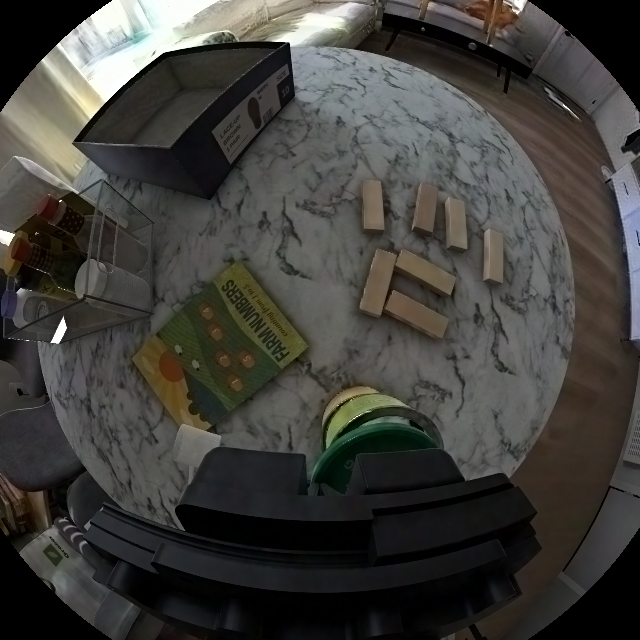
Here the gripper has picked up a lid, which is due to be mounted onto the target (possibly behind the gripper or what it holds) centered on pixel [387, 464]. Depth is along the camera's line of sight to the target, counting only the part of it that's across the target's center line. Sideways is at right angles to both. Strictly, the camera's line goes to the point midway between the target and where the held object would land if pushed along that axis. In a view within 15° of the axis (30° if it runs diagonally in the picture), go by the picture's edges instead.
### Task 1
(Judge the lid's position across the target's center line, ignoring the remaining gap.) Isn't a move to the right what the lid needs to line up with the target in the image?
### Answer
Yes
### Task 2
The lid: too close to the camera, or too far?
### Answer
Too far
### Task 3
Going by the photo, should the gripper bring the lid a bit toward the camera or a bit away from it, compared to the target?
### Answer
A bit toward the camera, 4.1 mm.
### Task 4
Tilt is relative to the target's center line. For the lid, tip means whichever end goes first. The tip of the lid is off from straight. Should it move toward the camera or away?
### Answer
away
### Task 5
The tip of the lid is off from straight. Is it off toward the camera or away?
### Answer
toward
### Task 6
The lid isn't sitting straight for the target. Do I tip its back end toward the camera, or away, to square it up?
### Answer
Toward
